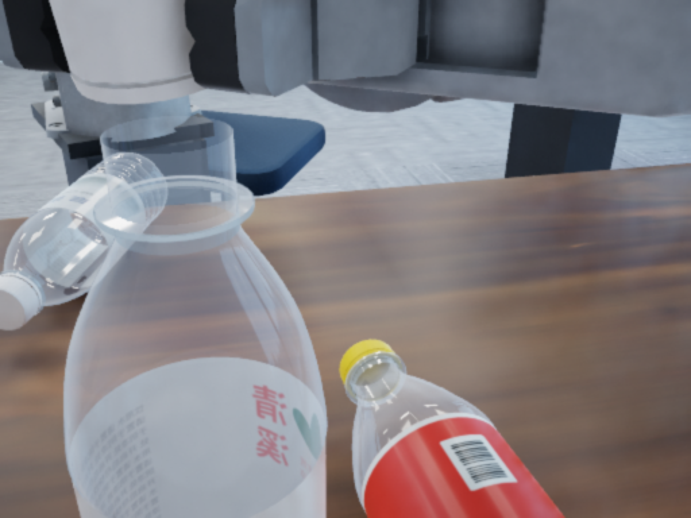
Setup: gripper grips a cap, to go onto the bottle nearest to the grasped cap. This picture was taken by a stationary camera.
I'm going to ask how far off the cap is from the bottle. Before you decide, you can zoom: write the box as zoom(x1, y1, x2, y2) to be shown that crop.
zoom(0, 0, 380, 380)
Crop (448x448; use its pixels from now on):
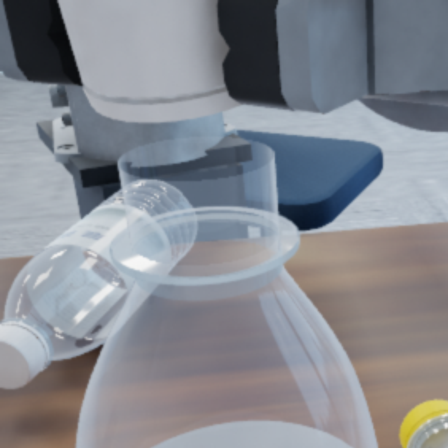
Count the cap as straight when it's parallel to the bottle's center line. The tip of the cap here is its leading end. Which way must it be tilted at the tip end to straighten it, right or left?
left
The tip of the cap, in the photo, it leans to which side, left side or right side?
right
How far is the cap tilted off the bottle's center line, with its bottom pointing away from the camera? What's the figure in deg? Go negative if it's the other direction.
+7.7
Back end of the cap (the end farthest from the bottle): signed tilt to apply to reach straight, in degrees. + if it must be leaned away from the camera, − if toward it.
7.7°
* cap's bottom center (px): (186, 84)
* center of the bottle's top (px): (207, 235)
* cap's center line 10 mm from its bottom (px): (171, 22)
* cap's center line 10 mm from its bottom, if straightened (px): (179, 20)
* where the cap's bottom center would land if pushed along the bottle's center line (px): (204, 235)
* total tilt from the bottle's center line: 10.4°
